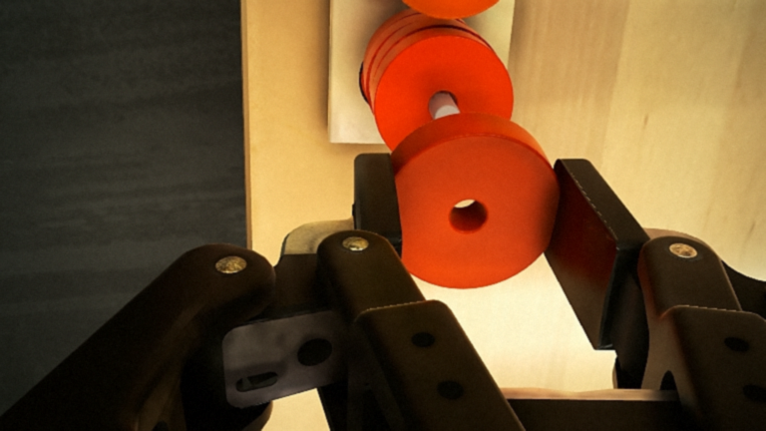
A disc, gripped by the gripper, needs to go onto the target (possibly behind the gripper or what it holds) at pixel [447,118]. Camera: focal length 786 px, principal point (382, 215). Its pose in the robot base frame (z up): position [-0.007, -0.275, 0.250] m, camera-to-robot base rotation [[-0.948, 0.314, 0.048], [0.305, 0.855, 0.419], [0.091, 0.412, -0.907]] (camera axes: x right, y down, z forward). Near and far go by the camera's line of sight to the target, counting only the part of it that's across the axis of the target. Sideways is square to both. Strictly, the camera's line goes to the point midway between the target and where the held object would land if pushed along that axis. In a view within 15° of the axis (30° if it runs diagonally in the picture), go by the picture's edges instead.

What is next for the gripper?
Tilt the disc's rear end 5° right and 5° to the near side, pivoting on its leading end. Shift the disc 4 mm right and 4 mm to the near side. Then guide it straight on.
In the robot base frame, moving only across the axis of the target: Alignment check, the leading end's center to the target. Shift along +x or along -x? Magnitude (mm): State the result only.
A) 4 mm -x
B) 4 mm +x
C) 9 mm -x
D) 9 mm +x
A
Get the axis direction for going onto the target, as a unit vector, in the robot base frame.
[0.00, 0.00, -1.00]
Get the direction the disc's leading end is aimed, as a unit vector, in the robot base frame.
[-0.06, -0.10, -0.99]
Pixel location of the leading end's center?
(464, 191)
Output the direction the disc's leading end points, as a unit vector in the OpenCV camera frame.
[-0.06, -0.52, 0.85]
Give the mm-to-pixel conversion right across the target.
4.0
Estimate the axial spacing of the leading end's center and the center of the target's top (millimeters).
35 mm
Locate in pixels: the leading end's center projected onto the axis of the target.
(475, 167)
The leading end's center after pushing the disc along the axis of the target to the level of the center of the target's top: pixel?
(438, 138)
